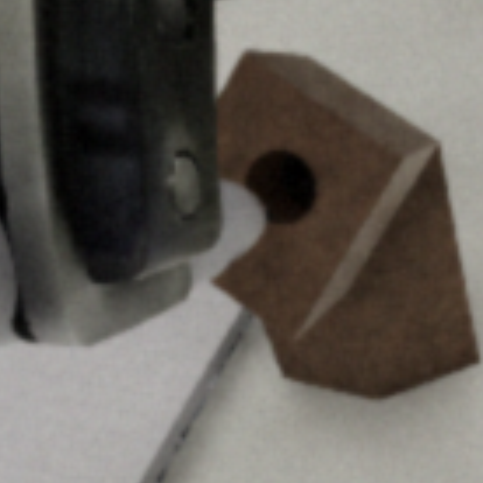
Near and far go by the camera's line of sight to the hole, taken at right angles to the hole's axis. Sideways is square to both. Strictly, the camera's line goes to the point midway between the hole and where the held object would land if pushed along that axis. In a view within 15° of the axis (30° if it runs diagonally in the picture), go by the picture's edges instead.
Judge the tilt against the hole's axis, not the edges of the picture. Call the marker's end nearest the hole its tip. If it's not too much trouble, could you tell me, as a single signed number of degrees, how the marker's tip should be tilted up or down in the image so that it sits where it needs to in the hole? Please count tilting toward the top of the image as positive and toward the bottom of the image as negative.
+5°
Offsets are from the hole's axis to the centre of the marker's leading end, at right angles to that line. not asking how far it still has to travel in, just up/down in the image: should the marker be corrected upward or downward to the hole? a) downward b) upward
b
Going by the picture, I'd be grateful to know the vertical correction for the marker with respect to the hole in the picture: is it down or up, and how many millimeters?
Up, 3.0 mm
